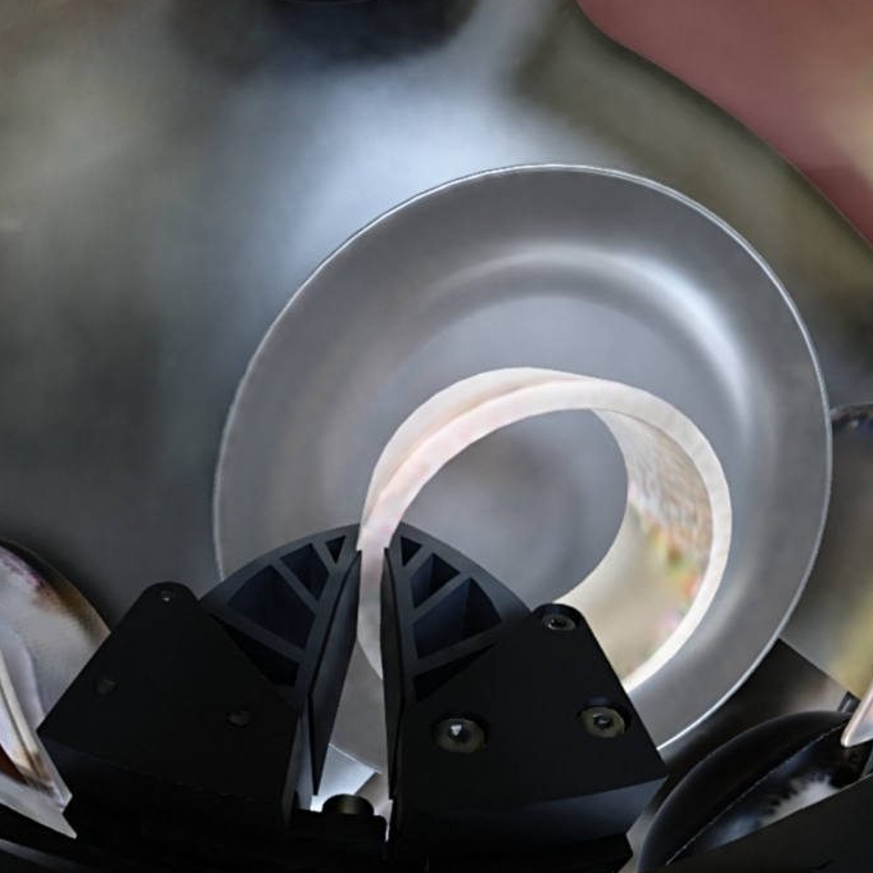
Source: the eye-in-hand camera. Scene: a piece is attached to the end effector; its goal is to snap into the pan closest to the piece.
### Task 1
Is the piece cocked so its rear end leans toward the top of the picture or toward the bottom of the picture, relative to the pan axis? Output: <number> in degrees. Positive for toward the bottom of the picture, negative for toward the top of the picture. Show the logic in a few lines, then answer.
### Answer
Leading end at (513, 512)
30 mm back along its center line: (541, 551)
If it were straight, that would be at (543, 544)
The difference has a component of 6.5 px toward the bottom of the picture
At about 3.73 px/mm, that's 6.5 / 3.73 = 1.7 mm
Its rear end leans asin(1.7 / 30) = 3° that way, so its leading end points toward the top of the picture
Answer: 3
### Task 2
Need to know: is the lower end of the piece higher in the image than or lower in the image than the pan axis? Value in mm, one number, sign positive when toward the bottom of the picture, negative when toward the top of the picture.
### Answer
-11.2
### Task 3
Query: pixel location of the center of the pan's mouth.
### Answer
(593, 534)
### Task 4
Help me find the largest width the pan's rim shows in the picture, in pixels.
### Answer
647
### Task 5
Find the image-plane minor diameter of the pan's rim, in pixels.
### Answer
581
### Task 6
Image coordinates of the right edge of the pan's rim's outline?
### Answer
(827, 493)
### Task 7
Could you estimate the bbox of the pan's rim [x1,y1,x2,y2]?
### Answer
[220, 171, 828, 792]
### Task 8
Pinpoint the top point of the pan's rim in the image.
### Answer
(588, 170)
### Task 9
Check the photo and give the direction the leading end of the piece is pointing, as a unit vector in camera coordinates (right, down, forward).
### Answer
[0.00, -0.03, 1.00]
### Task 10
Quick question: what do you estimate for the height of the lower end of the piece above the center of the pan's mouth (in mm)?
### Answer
5.1
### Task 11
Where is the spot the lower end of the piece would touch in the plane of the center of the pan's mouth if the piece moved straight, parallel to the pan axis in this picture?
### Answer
(509, 508)
